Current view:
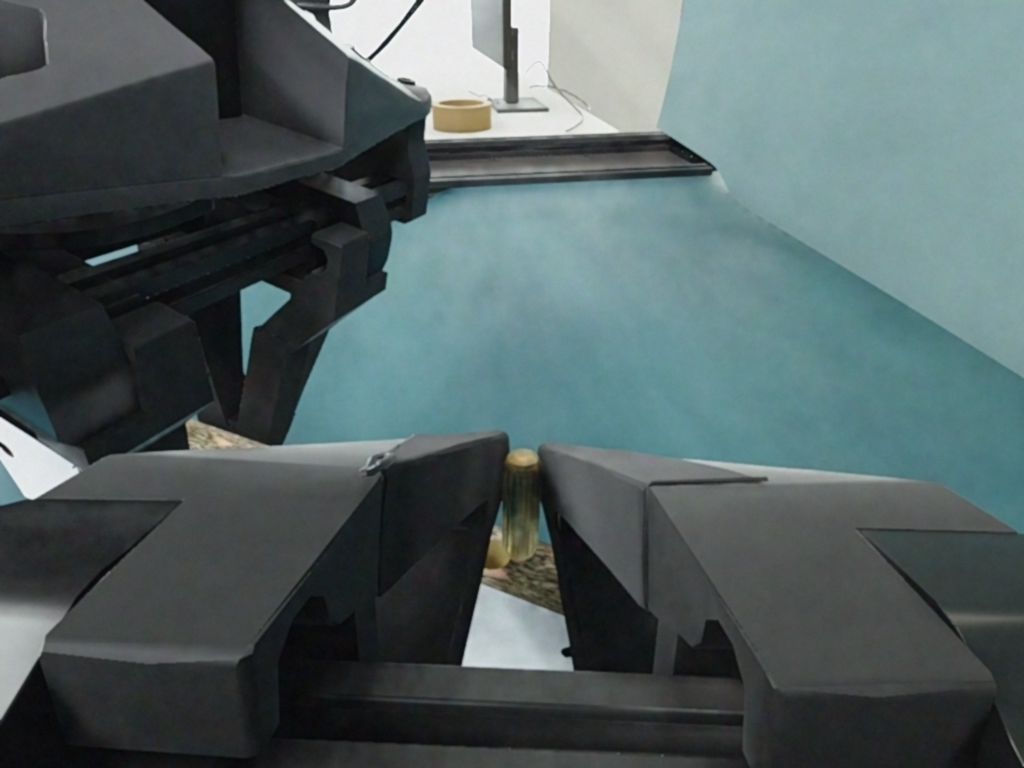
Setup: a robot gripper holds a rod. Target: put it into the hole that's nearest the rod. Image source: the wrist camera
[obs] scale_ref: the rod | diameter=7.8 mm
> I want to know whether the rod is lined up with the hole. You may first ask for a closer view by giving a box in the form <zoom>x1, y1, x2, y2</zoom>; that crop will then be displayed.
<zoom>430, 410, 640, 620</zoom>
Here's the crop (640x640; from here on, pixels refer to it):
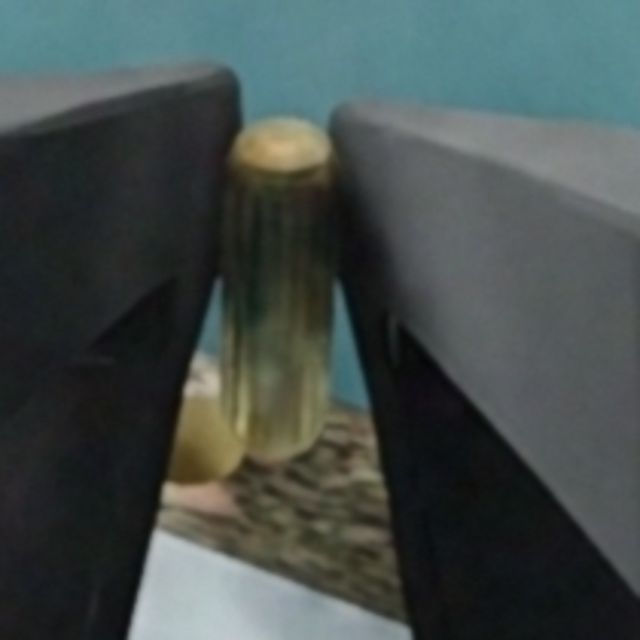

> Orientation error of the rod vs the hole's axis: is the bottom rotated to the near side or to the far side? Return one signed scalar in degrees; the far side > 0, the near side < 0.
-7

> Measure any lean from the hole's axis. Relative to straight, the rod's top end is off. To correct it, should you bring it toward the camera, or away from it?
toward

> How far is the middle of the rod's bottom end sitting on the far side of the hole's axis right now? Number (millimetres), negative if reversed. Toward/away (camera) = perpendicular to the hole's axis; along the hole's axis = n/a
0

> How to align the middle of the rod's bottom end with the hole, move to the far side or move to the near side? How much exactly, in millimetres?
0 mm

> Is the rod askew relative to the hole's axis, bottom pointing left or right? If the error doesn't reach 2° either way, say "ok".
ok
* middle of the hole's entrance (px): (188, 440)
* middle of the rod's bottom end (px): (273, 430)
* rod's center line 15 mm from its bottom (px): (278, 262)
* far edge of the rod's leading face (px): (271, 394)
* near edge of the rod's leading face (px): (274, 467)
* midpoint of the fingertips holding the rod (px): (284, 135)
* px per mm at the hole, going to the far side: 11.3
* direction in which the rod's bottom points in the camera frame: [-0.02, 0.89, 0.46]
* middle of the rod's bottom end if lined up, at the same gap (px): (188, 426)
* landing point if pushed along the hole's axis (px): (272, 444)
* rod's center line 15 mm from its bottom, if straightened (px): (275, 279)
